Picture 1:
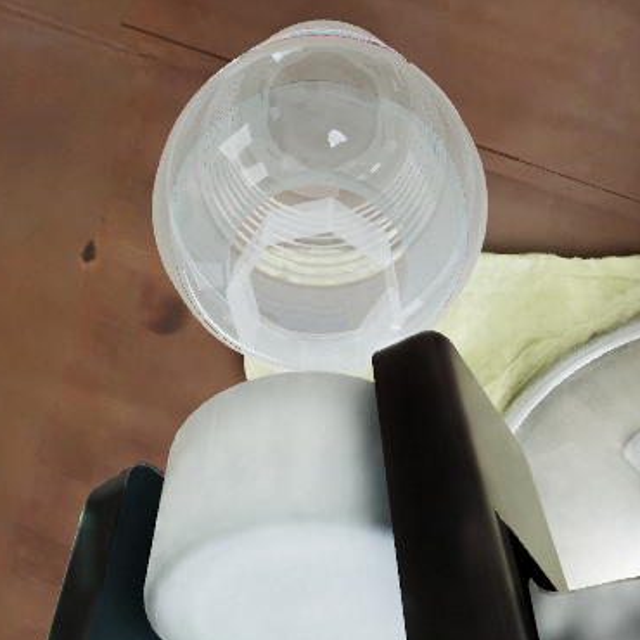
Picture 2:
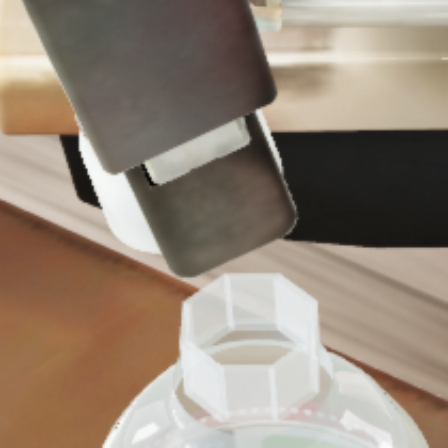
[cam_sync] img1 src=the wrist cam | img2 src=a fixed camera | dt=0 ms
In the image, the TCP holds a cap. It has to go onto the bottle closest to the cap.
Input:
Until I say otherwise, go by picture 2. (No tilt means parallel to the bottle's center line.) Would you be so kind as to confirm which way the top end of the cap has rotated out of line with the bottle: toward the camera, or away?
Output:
Away
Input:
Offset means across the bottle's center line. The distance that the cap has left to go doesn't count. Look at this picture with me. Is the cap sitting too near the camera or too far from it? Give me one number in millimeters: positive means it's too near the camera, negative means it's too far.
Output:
-2.7 mm
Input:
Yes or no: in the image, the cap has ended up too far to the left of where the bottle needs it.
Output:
Yes
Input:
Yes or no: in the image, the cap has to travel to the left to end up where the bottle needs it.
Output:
No
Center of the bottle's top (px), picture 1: x=316, y=307
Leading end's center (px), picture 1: x=310, y=477
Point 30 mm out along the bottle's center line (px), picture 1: x=312, y=419
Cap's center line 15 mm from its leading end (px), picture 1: x=309, y=604
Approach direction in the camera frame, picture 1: [0.02, -0.40, 0.92]
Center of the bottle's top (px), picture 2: x=249, y=322
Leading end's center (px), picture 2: x=194, y=191
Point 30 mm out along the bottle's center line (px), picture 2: x=239, y=193
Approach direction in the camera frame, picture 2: [0.07, 0.71, 0.70]
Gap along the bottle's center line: 28.9 mm
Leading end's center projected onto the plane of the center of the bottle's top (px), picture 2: x=205, y=314
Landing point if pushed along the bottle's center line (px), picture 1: x=314, y=358
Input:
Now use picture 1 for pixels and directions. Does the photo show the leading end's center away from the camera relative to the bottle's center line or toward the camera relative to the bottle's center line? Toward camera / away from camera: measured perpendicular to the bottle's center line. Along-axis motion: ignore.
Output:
Away
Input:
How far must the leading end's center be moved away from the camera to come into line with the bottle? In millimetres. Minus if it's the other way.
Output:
-7.7
